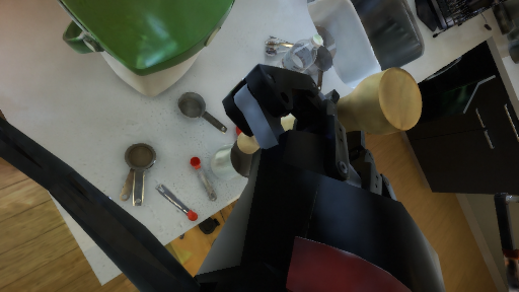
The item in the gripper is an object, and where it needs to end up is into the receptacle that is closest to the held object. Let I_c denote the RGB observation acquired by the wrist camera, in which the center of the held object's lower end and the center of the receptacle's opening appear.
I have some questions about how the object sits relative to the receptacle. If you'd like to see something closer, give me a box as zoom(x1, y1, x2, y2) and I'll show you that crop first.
zoom(170, 60, 310, 200)
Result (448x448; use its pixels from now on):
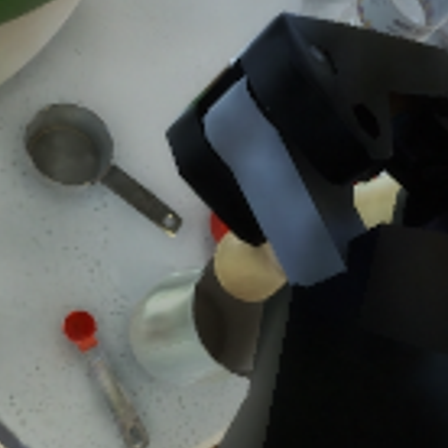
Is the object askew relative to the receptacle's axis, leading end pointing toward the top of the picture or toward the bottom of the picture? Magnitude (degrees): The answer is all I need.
2.8° up
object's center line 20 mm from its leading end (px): (261, 260)
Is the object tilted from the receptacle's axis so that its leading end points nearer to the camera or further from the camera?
further
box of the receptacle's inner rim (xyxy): [193, 243, 317, 377]
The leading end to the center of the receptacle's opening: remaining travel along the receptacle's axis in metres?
Hard to tell at this size: roughly 0.0000 to 0.0170 m. A closer look would help.
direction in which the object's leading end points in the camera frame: [-0.37, 0.08, 0.93]
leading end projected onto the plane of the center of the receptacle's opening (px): (242, 266)
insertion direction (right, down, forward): [-0.43, 0.15, 0.89]
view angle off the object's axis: 19.6°
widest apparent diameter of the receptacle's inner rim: 135 px
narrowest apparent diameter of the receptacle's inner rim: 123 px
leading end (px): (249, 263)
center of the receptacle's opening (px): (258, 309)
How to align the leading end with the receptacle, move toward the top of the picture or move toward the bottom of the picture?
down
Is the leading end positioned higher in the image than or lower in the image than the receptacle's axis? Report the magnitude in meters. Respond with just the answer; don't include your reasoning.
0.0264 m higher
